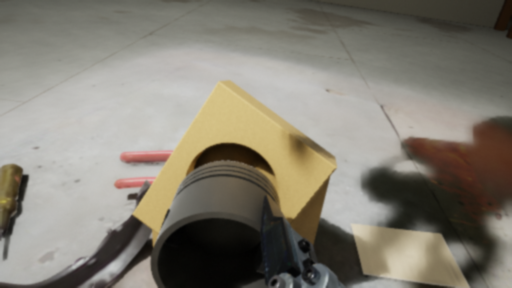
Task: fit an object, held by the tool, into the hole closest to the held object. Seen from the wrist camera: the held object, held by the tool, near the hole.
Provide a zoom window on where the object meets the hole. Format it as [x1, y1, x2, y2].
[120, 48, 360, 288]
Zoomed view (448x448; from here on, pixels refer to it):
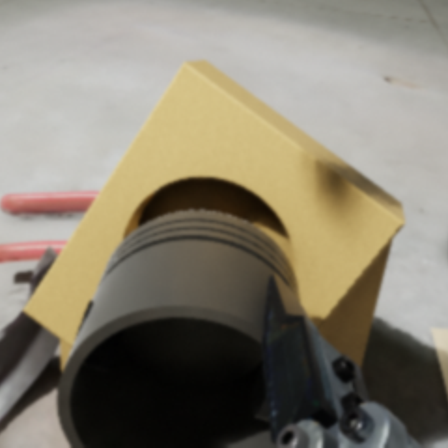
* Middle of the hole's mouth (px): [206, 264]
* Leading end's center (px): [200, 297]
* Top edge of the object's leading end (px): [197, 208]
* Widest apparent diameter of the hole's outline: 179 px
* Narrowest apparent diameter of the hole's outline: 165 px
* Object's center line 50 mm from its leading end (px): [184, 412]
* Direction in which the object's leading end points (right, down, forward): [0.01, -0.39, 0.92]
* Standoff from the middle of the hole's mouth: 25.9 mm
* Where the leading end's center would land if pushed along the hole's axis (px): [219, 269]
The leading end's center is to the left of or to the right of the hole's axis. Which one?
Right
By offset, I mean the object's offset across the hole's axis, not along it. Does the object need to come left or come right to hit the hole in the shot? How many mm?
Left, 4.6 mm
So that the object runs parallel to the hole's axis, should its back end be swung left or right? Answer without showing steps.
Left
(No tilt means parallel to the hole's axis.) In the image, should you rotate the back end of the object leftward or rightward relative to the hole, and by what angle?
Leftward, 9°
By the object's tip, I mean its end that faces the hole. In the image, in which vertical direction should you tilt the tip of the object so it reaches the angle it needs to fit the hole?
Down
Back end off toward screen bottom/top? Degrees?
Toward screen bottom, 11°
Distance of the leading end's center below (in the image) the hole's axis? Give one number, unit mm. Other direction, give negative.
1.8
